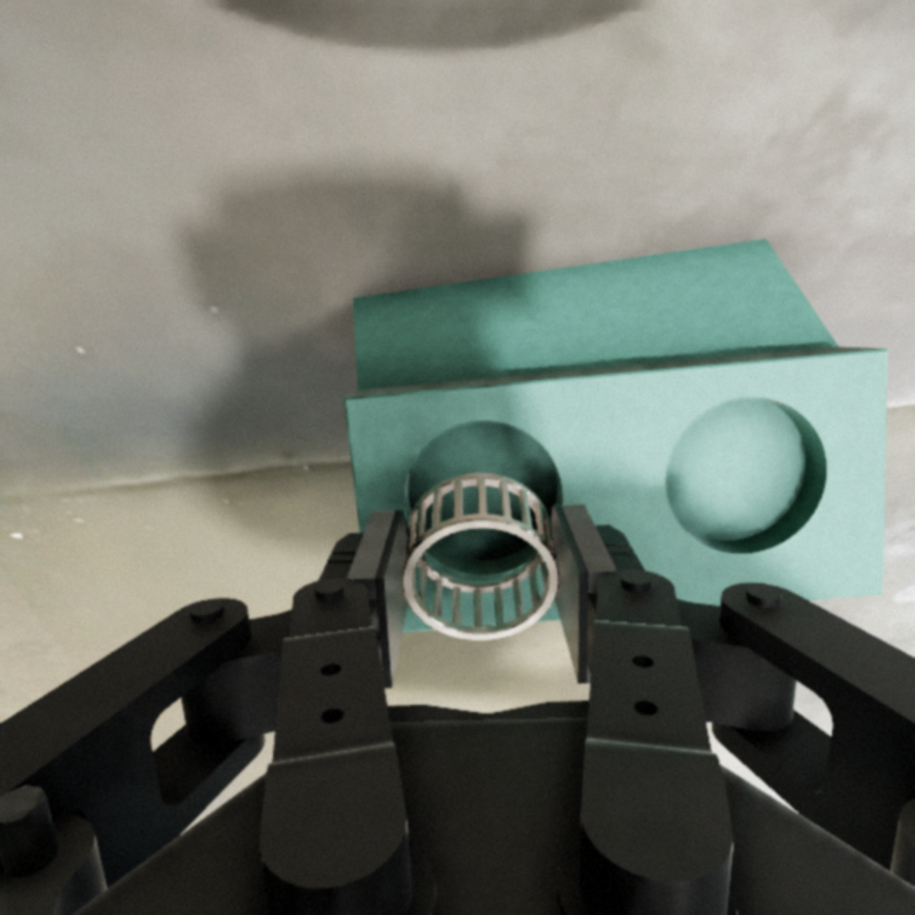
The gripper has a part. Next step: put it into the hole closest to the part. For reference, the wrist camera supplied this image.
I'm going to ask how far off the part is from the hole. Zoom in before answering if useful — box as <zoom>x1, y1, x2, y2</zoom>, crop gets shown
<zoom>280, 380, 650, 750</zoom>
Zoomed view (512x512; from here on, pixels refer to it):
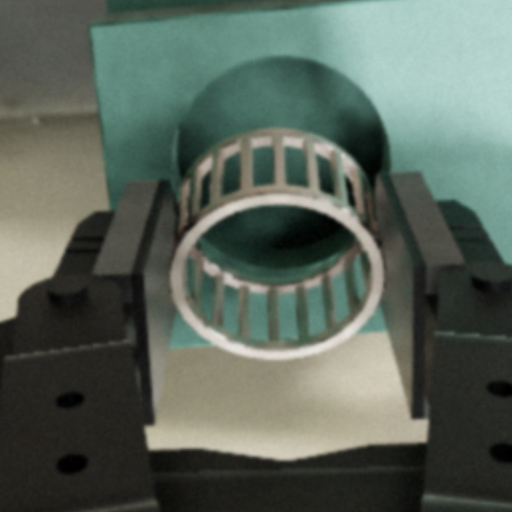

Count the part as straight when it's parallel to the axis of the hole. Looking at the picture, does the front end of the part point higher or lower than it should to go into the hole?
higher

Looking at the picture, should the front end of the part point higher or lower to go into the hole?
lower

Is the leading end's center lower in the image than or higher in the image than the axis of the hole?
lower

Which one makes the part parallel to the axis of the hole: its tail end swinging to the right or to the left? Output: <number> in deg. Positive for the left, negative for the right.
1

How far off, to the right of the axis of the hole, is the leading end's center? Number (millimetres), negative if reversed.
-1

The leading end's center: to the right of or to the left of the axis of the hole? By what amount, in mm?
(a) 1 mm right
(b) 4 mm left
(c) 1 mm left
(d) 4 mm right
c
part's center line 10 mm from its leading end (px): (275, 248)
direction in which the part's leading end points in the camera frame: [0.00, -0.51, 0.86]

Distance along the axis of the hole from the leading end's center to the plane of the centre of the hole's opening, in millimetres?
Hard to tell when looking along the axis: roughly 3 to 21 mm. A look from the side would settle it.
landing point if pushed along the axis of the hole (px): (273, 198)
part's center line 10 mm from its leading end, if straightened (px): (275, 228)
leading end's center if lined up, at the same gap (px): (282, 175)
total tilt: 20°
